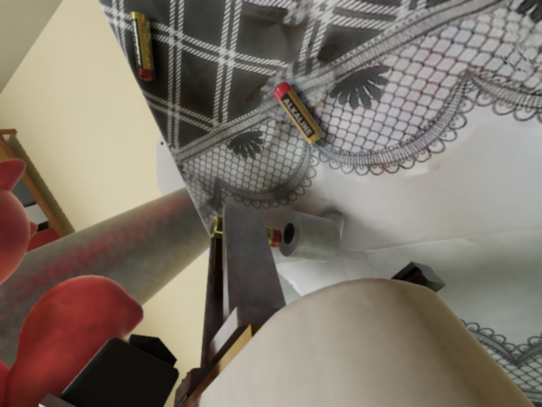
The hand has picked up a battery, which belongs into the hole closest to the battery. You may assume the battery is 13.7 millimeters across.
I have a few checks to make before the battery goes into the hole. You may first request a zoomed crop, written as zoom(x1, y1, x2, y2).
zoom(230, 200, 330, 300)
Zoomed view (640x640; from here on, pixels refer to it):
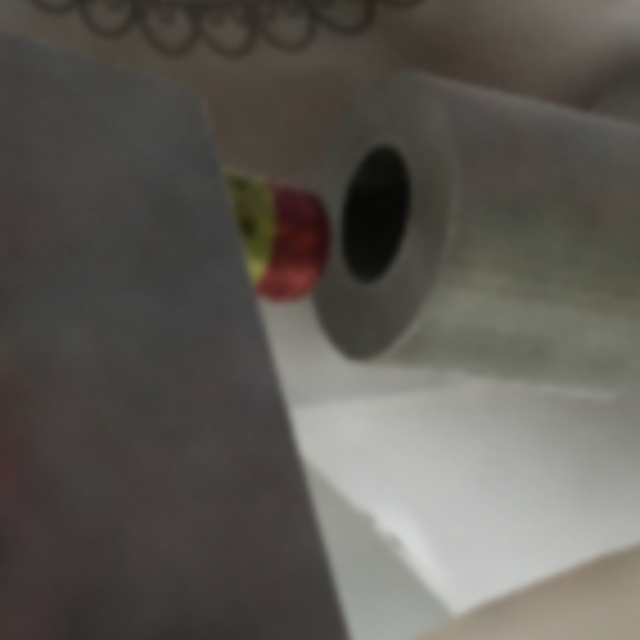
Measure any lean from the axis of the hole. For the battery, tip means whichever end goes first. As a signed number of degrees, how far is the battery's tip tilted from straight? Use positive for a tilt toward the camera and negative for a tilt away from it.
-5.3°
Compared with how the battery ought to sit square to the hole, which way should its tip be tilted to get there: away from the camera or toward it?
Toward it
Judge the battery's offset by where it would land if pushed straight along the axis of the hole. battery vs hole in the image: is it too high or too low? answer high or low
low
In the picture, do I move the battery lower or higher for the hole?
Move it higher in the picture.
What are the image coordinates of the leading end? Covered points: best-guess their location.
(313, 249)
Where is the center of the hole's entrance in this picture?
(374, 213)
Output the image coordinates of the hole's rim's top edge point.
(385, 144)
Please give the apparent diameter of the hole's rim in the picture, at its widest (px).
140
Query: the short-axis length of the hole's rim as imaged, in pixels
66
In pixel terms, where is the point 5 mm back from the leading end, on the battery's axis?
(276, 242)
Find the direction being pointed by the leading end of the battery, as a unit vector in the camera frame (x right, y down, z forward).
[0.86, 0.24, 0.46]
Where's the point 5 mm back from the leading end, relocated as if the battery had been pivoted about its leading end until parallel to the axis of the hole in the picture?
(274, 242)
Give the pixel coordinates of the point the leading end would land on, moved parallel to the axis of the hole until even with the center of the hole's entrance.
(364, 258)
